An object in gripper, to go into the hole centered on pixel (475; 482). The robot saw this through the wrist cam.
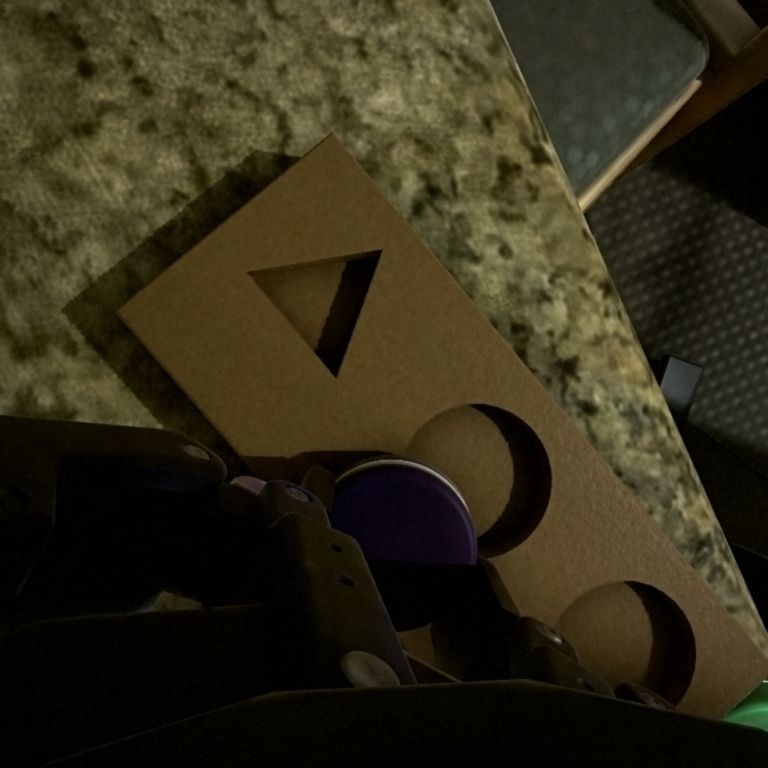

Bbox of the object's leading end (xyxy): [312, 454, 470, 607]
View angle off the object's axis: 19°
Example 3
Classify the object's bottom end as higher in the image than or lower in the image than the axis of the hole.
Lower
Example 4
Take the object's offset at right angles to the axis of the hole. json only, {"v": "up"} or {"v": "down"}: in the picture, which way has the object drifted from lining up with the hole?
{"v": "down"}
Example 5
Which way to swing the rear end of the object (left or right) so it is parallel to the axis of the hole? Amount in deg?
Right, 4°
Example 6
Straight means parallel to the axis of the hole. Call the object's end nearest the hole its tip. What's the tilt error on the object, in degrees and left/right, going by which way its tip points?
4° right
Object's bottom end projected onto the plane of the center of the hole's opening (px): [390, 528]
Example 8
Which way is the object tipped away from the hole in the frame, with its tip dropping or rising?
rising
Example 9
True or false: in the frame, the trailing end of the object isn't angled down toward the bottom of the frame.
False
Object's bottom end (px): [391, 532]
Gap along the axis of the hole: 3.5 mm
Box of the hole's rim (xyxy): [397, 404, 551, 559]
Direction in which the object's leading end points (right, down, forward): [0.01, -0.10, 0.99]
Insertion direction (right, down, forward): [-0.07, -0.01, 1.00]
